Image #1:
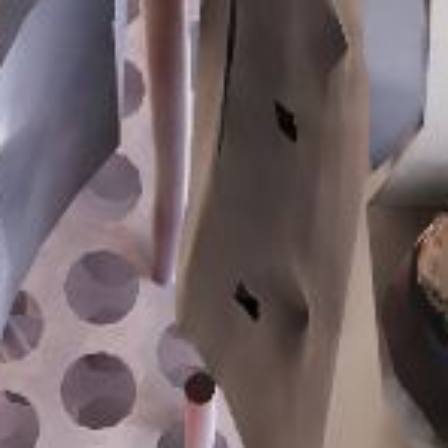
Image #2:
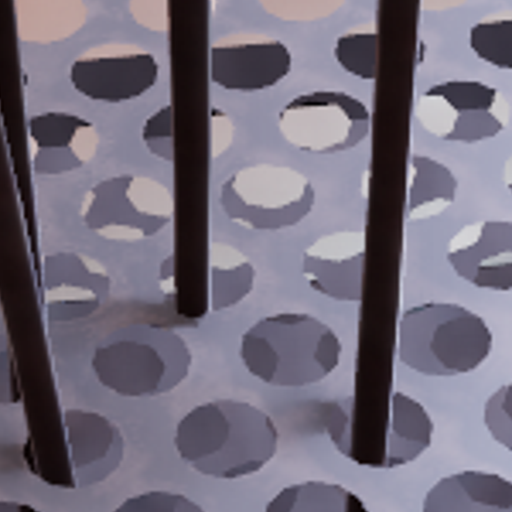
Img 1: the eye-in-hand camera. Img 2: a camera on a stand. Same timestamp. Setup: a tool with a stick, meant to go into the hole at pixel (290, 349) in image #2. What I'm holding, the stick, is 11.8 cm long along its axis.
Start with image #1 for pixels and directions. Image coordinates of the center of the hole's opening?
(194, 353)

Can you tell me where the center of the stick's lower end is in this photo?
(163, 273)

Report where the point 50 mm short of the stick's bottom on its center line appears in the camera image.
(155, 136)

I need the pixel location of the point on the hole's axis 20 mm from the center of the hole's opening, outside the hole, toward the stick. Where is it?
(197, 324)

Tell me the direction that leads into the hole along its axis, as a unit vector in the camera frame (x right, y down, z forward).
[-0.01, 0.31, 0.95]

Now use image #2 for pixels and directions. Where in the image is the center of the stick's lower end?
(193, 306)

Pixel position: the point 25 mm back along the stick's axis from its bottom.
(175, 60)

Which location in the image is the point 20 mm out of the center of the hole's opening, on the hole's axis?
(299, 163)

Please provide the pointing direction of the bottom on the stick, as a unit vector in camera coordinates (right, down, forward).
[0.16, 0.63, 0.76]

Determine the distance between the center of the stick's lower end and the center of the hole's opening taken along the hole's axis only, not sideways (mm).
1 mm

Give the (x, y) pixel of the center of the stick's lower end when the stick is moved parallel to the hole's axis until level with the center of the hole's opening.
(193, 313)

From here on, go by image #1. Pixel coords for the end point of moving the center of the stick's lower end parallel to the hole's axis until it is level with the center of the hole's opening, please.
(163, 274)

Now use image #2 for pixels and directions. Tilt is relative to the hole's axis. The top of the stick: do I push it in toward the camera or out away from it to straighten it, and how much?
In toward the camera, 2.0 degrees

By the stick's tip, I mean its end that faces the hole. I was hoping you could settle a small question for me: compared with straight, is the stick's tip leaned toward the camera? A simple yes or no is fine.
Yes

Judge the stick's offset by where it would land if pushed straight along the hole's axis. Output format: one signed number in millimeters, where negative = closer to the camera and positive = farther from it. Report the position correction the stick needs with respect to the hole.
-4

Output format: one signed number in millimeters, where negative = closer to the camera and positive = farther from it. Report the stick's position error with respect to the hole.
4

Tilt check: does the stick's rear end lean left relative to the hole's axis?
yes

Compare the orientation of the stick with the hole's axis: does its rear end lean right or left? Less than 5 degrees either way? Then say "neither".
neither

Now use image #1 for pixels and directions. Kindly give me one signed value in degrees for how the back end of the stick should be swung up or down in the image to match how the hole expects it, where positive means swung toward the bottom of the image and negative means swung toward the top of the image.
+3.4°

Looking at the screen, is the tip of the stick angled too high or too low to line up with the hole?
Too low
